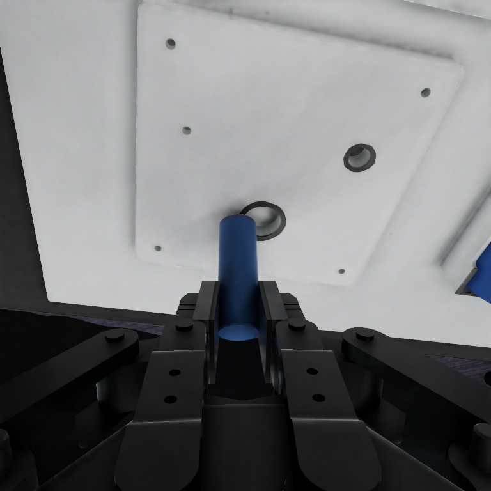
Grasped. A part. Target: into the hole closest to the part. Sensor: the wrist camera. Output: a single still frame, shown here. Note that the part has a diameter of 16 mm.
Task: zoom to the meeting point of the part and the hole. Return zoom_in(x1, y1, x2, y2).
zoom_in(120, 140, 330, 350)
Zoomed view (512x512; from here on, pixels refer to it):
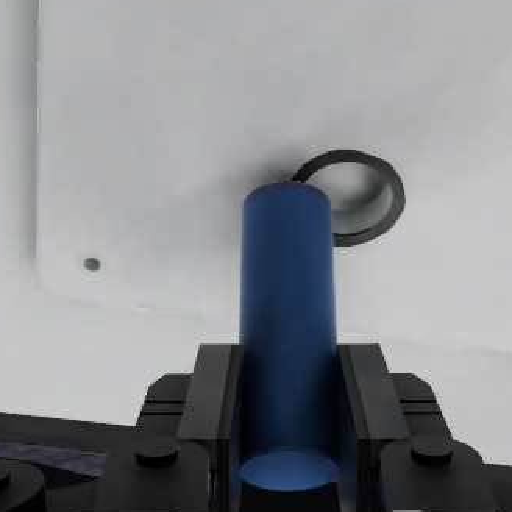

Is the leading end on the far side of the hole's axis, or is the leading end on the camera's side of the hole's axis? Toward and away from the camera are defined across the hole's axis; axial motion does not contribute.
Camera's side

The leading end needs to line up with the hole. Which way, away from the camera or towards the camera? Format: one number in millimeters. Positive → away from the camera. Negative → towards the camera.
2.2

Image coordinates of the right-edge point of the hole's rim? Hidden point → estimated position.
(393, 198)

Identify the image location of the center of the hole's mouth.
(345, 200)

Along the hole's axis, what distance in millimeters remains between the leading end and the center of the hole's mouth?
4.0 mm

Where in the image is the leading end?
(286, 207)

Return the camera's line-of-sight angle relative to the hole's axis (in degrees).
38°

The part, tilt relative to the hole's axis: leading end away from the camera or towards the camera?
Towards

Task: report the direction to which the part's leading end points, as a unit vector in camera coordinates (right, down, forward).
[-0.02, -0.83, 0.56]

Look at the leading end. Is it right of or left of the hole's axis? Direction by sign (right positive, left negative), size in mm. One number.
-10.7

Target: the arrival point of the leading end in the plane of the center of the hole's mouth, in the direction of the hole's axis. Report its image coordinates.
(286, 193)
